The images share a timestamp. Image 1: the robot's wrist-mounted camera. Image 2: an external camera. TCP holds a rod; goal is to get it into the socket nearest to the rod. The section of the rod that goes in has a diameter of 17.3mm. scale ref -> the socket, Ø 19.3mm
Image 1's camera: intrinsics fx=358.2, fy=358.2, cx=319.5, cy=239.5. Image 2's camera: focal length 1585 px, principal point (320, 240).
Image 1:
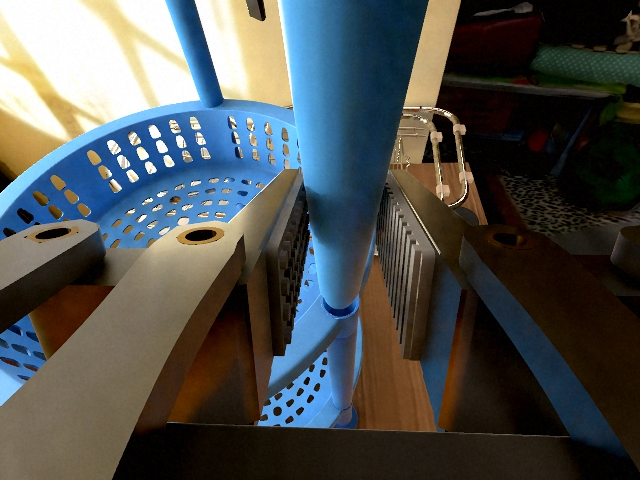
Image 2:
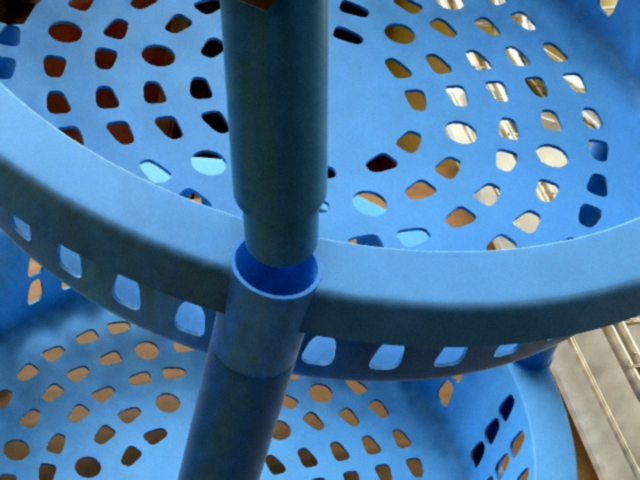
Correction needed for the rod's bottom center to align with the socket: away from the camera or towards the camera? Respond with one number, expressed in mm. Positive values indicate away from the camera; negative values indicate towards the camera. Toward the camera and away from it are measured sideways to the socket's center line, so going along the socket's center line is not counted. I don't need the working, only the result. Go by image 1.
0
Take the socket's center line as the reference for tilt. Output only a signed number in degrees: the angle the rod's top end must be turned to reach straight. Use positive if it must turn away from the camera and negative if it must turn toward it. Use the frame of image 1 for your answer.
13.1
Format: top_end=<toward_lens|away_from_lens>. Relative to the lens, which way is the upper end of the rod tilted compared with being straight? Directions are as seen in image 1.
top_end=toward_lens
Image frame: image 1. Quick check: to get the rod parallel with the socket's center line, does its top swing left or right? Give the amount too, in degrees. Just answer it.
left, 1.1 degrees
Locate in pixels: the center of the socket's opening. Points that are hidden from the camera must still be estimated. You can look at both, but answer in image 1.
(340, 300)
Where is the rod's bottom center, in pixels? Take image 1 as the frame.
(339, 294)
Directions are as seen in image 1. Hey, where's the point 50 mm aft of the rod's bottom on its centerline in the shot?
(340, 263)
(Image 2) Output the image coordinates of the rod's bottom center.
(281, 239)
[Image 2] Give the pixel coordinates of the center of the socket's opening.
(276, 264)
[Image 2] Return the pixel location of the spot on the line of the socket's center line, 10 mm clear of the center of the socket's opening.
(284, 234)
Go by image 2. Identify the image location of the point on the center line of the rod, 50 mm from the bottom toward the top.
(277, 90)
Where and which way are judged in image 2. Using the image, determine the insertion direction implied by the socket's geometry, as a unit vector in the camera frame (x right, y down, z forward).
[-0.20, 0.69, 0.70]
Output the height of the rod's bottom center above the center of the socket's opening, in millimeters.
8 mm
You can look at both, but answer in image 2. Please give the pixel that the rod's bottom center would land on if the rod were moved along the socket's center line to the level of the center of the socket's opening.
(275, 262)
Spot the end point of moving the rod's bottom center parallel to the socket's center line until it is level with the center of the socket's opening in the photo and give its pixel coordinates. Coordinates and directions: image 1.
(339, 301)
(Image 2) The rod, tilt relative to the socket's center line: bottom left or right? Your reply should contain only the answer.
right
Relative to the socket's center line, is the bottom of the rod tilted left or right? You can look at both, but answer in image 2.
right
